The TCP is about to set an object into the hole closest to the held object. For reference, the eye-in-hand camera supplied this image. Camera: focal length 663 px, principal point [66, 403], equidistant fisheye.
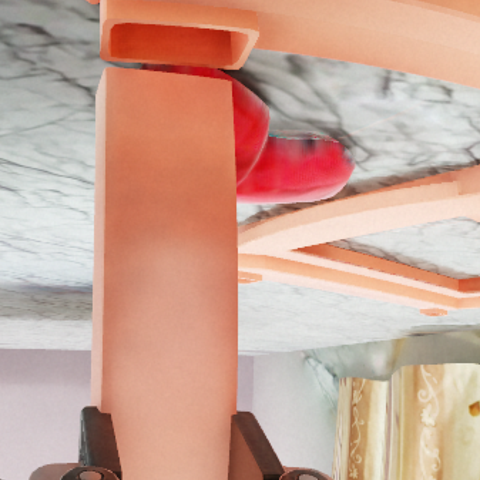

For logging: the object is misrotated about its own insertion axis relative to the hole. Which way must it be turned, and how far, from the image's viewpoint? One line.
counterclockwise 5 degrees

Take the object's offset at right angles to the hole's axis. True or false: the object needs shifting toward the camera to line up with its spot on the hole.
True

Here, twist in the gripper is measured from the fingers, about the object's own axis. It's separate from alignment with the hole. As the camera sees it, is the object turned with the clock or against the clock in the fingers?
with

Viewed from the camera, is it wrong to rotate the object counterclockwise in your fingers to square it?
No

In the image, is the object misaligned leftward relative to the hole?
Yes

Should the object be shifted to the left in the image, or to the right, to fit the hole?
It should be shifted to the right.

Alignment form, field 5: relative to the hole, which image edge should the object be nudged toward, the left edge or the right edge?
Right edge
